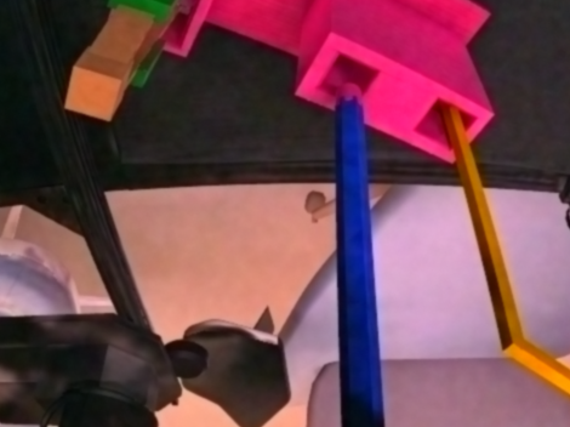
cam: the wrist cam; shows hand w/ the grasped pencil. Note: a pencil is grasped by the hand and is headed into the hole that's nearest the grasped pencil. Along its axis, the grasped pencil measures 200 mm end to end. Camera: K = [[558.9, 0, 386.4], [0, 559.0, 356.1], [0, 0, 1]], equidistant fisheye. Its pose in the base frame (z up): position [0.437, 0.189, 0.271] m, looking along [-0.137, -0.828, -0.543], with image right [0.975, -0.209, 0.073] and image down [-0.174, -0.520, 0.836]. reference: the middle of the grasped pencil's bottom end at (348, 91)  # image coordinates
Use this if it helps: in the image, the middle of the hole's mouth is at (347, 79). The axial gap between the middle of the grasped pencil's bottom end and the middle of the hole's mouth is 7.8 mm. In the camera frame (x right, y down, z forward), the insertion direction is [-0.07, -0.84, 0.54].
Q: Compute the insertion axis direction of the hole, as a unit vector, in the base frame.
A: [0.00, 0.00, -1.00]
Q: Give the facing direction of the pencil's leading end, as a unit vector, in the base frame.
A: [0.02, 0.07, -1.00]
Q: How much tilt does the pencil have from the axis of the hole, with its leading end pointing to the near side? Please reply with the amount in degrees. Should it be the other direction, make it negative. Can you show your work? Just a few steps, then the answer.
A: Leading end at (348, 91)
50 mm back along its center line: (351, 169)
If it were straight, that would be at (351, 161)
The difference has a component of 8.3 px to the far side
At about 2.22 px/mm, that's 8.3 / 2.22 = 3.7 mm
Its tail end leans asin(3.7 / 50) = 4° that way, so its leading end points to the near side
So: 4
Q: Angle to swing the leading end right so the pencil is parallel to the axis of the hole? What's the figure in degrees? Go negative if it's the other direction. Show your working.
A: Leading end at (348, 91)
50 mm back along its center line: (351, 169)
If it were straight, that would be at (351, 161)
The difference has a component of 0.7 px left
At about 2.85 px/mm, that's 0.7 / 2.85 = 0.2 mm
Its tail end leans asin(0.2 / 50) = 0° that way
So: 0
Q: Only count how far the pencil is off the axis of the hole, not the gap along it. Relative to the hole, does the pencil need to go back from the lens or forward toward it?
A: Forward toward the lens, 1.9 mm.
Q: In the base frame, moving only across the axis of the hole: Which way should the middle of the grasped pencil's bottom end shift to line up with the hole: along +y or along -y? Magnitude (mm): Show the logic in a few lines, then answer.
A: Move right ≈ -0.2 mm, along [0.98, -0.22, 0.00]
Move to the far side ≈ -1.9 mm, along [-0.22, -0.98, 0.00]
y: -0.2 × -0.22 + -1.9 × -0.98 = 1.9 mm
So: 1.9 mm +y
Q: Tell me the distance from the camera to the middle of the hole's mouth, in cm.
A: 24.7 cm
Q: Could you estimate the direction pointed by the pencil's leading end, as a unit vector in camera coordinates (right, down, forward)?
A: [-0.07, -0.88, 0.48]
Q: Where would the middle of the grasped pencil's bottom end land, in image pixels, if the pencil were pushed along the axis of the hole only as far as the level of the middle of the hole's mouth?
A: (348, 83)
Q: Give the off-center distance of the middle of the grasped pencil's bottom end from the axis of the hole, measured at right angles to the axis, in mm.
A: 1.9
